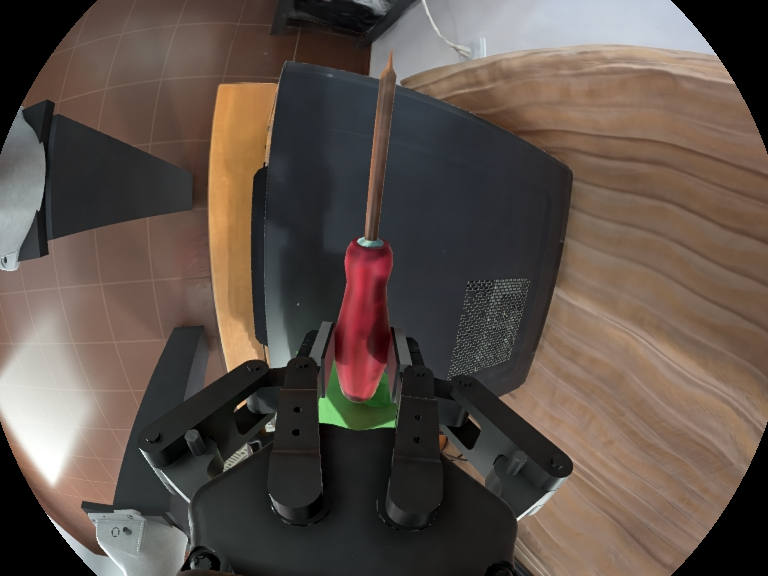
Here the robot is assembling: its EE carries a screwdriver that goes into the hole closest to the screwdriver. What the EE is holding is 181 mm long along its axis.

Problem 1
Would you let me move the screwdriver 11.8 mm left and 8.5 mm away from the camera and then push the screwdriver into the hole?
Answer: Not yet. That move goes the wrong way. Swing the screwdriver's rear end 14 degrees away from the camera, pivoting on its leading end. Shift the screwdriver 11.8 mm right and 8.5 mm away from the camera. Then slide it straight in.
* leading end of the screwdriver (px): (358, 393)
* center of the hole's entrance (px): (376, 393)
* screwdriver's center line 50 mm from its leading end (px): (362, 332)
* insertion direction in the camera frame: [-0.13, 0.96, 0.26]
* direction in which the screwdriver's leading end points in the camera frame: [-0.11, 0.87, 0.48]
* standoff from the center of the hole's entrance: 4.8 mm
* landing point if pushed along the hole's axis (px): (357, 399)
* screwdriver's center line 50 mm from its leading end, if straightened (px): (366, 321)
